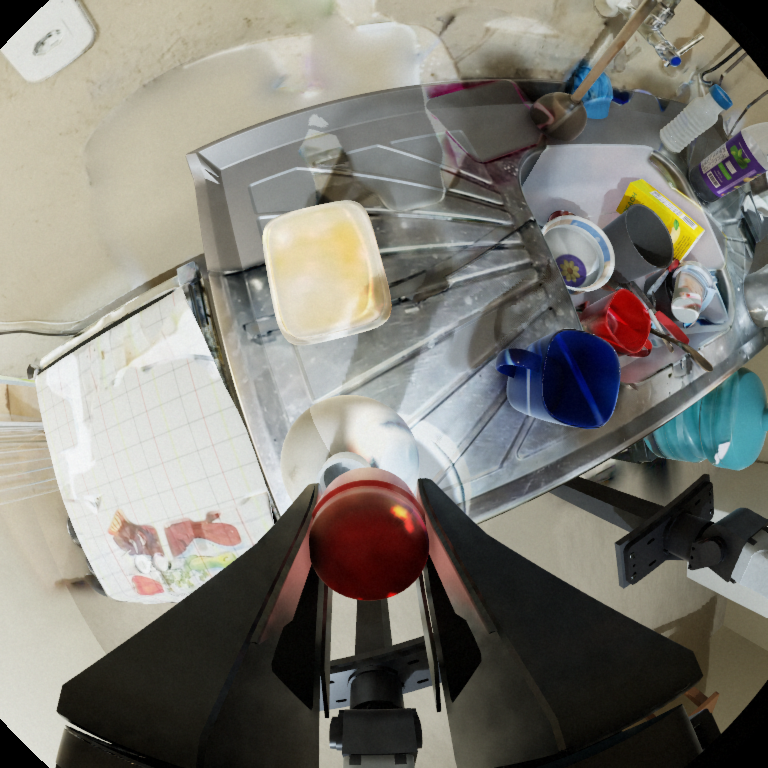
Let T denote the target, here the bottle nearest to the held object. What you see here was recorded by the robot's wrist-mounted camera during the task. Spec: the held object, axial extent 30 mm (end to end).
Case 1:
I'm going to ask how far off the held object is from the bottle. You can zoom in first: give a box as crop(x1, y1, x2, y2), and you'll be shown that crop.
crop(270, 410, 450, 590)
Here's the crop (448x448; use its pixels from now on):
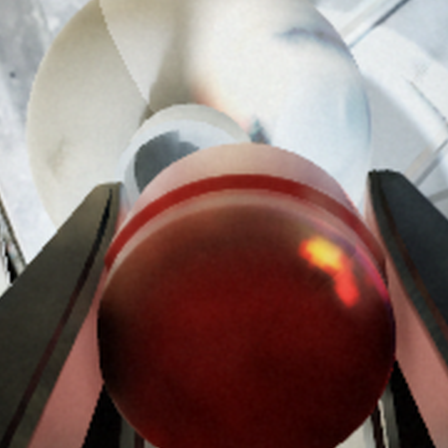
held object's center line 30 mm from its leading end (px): (247, 355)
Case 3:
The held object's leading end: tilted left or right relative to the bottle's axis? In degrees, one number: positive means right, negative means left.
0
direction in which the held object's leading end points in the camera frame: [-0.05, 0.10, 0.99]
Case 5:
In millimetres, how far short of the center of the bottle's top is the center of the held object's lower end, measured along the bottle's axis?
Can't tell exactly from nearly end-on: roughly 25 to 40 mm. A side view would help.
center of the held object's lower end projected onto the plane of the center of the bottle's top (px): (244, 188)
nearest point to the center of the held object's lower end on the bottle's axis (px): (166, 263)
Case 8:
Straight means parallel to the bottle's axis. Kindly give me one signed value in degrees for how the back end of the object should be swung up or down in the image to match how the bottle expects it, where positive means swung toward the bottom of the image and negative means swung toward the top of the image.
+3°
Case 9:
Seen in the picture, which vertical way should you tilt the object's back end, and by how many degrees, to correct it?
Down, 3°
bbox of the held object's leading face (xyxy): [123, 141, 366, 369]
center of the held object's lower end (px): (245, 259)
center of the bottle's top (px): (185, 191)
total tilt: 3 deg
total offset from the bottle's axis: 9 mm
